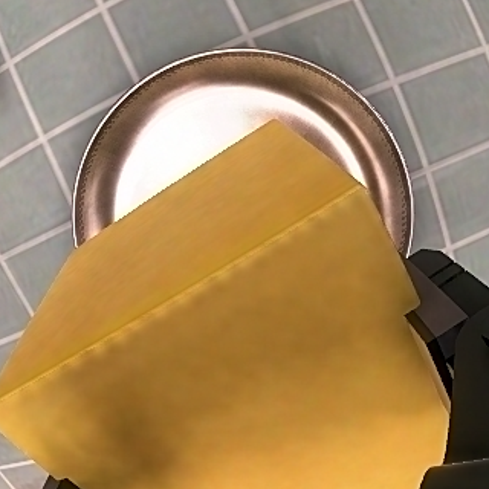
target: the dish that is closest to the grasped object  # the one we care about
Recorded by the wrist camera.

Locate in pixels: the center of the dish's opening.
[241, 229]
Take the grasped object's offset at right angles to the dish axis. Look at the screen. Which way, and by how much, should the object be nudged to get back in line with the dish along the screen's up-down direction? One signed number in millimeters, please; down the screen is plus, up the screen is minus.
-6 mm
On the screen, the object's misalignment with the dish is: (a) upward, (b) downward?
(b) downward
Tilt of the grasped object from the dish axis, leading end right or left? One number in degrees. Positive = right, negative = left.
-5
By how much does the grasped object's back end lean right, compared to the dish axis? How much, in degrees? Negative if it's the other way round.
5
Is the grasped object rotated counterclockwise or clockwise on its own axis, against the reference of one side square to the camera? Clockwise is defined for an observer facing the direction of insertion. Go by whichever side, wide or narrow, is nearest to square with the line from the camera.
Counterclockwise
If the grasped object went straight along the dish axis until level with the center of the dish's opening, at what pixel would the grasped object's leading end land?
[235, 245]
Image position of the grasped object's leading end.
[233, 281]
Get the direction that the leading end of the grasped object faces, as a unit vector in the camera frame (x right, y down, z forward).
[0.00, -0.39, 0.92]
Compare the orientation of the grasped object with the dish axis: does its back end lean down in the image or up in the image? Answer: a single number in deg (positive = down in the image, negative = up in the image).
7
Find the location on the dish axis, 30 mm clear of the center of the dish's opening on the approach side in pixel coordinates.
[241, 252]
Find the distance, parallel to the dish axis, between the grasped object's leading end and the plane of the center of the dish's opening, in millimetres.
Unclear when looking along the axis: probably 33 to 51 mm. A look from the side would settle it.
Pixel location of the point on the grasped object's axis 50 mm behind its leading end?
[249, 392]
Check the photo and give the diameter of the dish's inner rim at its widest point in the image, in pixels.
331 px
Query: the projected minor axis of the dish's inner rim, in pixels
321 px
